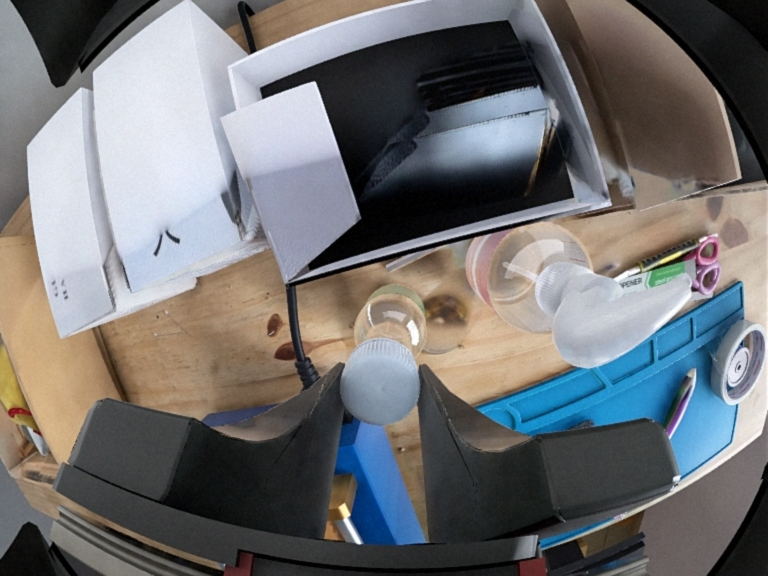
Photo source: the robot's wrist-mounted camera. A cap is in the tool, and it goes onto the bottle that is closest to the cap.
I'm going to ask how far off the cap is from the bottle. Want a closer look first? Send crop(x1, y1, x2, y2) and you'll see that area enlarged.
crop(320, 300, 430, 410)
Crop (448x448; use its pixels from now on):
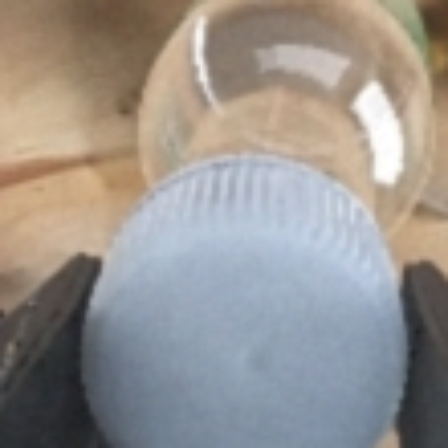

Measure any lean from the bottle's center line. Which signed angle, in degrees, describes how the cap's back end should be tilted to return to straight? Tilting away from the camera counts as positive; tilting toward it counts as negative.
+5°

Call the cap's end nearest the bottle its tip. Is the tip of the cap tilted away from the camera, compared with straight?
Yes
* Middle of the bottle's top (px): (261, 233)
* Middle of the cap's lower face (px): (249, 293)
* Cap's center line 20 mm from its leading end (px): (243, 360)
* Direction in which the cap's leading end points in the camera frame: [0.02, -0.09, 1.00]
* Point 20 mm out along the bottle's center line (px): (247, 300)
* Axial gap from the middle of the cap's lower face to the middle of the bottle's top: 18 mm
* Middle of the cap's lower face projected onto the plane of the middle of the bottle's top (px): (262, 234)
